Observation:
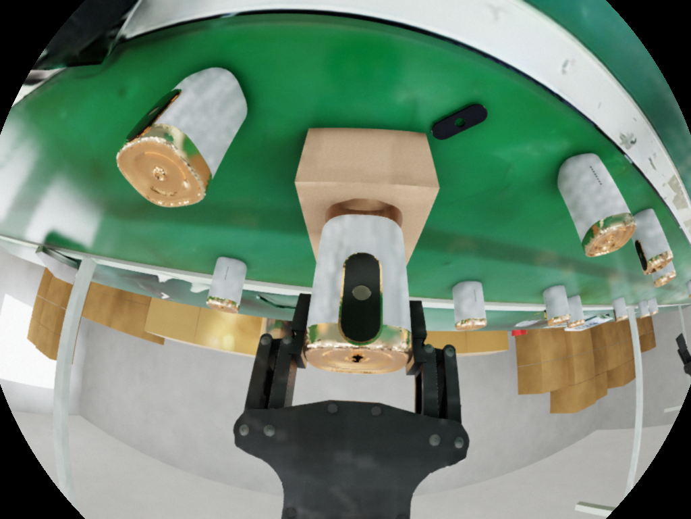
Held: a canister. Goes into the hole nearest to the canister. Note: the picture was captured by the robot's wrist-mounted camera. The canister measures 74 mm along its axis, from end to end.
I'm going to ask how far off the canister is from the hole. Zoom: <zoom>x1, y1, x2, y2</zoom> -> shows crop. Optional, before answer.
<zoom>230, 130, 540, 440</zoom>
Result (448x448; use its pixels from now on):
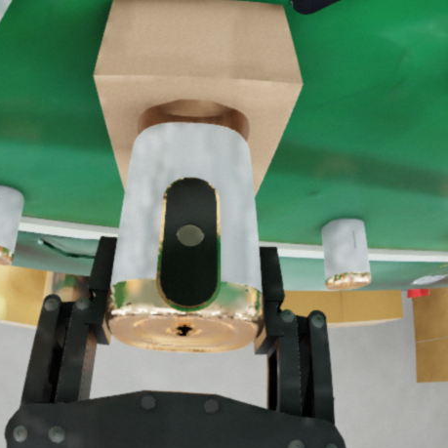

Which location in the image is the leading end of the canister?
(190, 163)

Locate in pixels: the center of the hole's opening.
(192, 138)

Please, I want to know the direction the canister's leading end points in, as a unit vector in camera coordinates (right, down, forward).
[0.06, -0.79, 0.61]

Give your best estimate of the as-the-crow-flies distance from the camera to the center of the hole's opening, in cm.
17.3 cm

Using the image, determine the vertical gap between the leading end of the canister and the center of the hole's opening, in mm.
18.0

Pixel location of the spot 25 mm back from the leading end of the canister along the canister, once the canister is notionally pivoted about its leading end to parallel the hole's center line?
(188, 217)

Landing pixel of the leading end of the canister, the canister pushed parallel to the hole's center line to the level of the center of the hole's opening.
(191, 128)

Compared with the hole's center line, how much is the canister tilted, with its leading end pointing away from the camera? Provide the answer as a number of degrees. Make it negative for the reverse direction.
11

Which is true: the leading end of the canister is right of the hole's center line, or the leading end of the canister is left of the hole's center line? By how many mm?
0.9 mm left

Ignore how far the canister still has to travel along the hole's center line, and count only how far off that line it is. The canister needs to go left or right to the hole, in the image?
Right

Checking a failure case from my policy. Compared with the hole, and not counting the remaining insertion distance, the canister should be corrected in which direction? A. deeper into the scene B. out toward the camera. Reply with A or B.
A

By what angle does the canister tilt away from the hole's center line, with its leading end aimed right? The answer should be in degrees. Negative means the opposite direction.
0
